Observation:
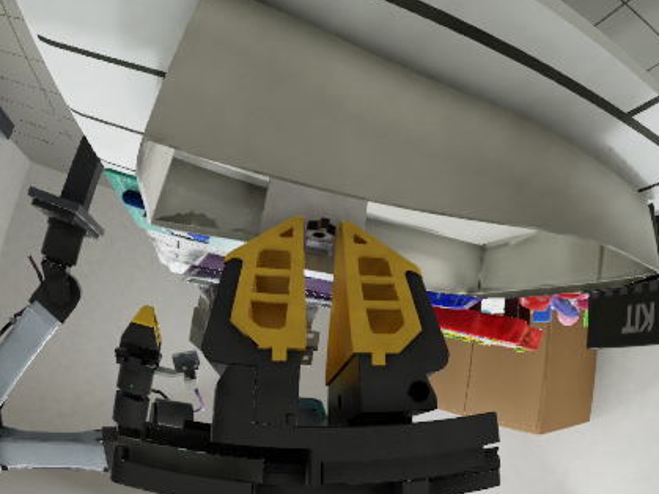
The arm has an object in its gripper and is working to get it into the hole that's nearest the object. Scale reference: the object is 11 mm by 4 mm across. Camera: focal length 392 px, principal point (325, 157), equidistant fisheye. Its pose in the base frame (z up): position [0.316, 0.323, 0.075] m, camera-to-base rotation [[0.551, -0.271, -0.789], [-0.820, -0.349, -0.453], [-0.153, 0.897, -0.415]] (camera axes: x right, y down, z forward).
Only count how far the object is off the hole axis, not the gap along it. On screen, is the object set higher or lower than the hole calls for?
higher

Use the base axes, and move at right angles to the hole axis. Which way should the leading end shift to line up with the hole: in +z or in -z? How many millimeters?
+z, 3 mm

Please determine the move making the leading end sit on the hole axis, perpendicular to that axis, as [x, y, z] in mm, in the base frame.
[1.6, -3.5, 2.6]

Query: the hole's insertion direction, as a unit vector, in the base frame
[-0.91, -0.40, 0.00]

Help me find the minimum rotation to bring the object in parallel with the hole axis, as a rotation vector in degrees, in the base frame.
[0, -1, 0]

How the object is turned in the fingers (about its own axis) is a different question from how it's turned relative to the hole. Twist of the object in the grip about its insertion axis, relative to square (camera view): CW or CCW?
CW

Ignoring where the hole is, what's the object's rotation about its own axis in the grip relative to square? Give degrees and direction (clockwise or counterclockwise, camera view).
7° clockwise

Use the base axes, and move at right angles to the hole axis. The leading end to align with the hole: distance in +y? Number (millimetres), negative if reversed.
-4

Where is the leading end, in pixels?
(315, 236)

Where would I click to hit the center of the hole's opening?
(319, 247)

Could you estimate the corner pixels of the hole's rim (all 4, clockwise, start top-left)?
(307, 239), (334, 244), (332, 256), (304, 251)

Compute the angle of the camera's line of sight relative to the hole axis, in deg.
13°

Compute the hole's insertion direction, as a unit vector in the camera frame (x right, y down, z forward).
[-0.17, 0.39, 0.90]

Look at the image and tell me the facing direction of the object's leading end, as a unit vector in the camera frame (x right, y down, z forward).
[-0.18, 0.40, 0.90]

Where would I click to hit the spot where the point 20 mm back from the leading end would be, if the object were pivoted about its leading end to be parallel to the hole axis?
(323, 226)

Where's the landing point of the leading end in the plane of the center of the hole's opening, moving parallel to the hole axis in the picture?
(312, 240)
